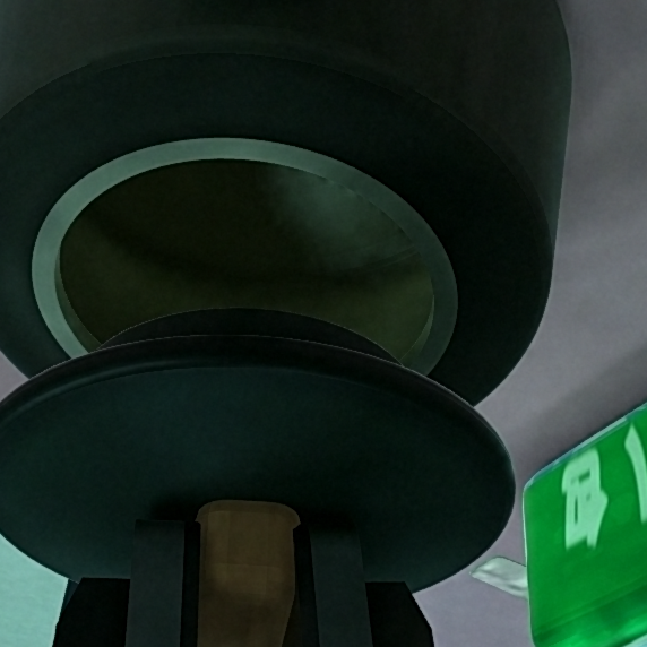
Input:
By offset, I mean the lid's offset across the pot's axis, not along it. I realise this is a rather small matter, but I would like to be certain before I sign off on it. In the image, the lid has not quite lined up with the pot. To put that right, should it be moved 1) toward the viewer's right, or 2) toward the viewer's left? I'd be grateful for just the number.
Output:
2
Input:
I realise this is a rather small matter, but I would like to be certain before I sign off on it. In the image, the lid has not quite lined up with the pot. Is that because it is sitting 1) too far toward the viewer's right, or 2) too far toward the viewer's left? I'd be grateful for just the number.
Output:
1
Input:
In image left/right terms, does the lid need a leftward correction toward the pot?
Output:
Yes
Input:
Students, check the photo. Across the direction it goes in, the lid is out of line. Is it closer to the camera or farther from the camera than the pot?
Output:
Closer
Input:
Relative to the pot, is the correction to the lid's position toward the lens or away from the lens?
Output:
Away from the lens
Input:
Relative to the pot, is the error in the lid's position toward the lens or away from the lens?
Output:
Toward the lens
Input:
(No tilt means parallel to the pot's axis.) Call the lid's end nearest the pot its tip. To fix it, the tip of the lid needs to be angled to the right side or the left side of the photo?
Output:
It needs to be angled to the right side.
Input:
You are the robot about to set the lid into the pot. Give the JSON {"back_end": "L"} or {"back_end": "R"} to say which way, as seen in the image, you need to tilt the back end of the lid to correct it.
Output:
{"back_end": "L"}
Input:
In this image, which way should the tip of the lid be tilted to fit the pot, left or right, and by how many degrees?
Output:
Right, 3.7 degrees
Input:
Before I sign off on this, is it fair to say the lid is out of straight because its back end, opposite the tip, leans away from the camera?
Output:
Yes
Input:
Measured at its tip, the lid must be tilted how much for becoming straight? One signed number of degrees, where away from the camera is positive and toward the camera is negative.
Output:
+4.4°
